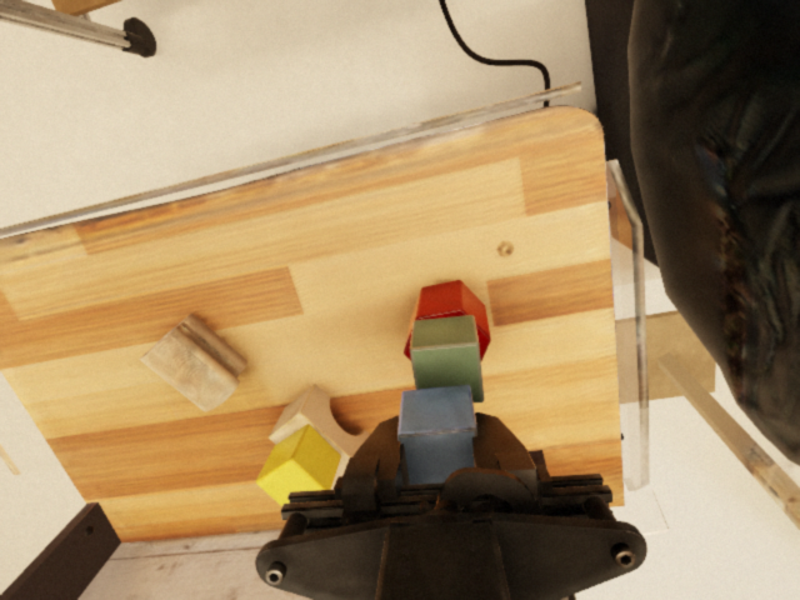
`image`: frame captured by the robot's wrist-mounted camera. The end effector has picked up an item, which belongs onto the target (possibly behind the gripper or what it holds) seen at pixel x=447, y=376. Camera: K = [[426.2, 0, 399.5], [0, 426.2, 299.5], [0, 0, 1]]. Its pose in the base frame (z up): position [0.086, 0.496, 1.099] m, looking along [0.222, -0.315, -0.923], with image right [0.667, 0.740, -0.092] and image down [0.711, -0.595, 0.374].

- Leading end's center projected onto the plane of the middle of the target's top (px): [438, 411]
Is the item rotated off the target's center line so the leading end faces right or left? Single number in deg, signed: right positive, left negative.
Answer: -5
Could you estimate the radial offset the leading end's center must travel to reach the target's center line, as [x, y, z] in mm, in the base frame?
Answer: [-11.1, 14.3, 0.0]
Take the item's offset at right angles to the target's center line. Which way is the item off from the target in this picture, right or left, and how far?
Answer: Left, 4 mm
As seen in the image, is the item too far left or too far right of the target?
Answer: Too far left
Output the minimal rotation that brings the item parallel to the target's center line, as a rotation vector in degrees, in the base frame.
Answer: [5, -3, 0]
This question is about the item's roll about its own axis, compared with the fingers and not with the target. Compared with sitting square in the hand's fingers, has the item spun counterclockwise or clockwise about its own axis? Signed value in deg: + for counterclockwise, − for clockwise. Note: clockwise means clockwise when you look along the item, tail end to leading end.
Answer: -1
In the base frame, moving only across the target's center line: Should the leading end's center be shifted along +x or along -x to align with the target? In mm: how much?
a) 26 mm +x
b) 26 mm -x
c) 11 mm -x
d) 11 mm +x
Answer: c
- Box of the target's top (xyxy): [408, 343, 483, 407]
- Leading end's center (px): [438, 414]
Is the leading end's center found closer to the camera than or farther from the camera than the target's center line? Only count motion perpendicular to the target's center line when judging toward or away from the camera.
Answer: Farther
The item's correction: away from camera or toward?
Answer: Toward the camera.
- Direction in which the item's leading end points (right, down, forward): [0.00, -0.36, 0.93]
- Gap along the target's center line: 3 mm
